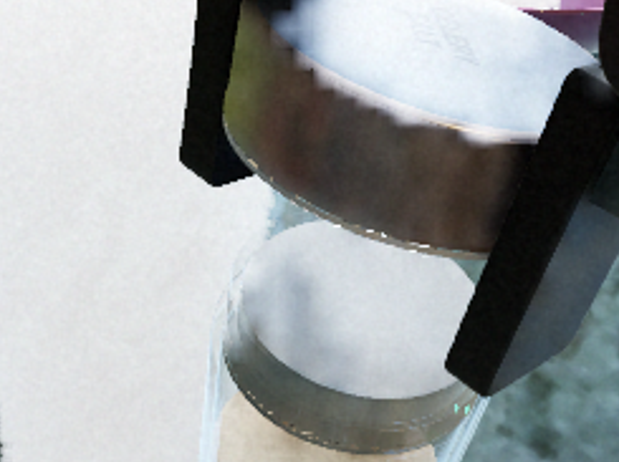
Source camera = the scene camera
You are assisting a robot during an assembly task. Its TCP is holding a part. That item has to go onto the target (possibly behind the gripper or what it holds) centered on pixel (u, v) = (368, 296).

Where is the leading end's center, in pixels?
(404, 158)

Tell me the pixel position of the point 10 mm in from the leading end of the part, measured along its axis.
(429, 78)

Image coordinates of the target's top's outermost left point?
(233, 259)

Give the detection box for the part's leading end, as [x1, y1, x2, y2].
[221, 72, 578, 263]

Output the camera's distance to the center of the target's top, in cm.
14.3 cm

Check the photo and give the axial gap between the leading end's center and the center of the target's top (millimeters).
24

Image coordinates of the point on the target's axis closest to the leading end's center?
(405, 156)

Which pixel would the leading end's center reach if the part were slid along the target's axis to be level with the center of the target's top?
(366, 298)

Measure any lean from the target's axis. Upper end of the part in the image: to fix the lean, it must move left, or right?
left

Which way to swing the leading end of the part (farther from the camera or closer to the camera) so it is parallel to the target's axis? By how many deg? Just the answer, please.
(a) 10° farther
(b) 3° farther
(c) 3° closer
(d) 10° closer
a
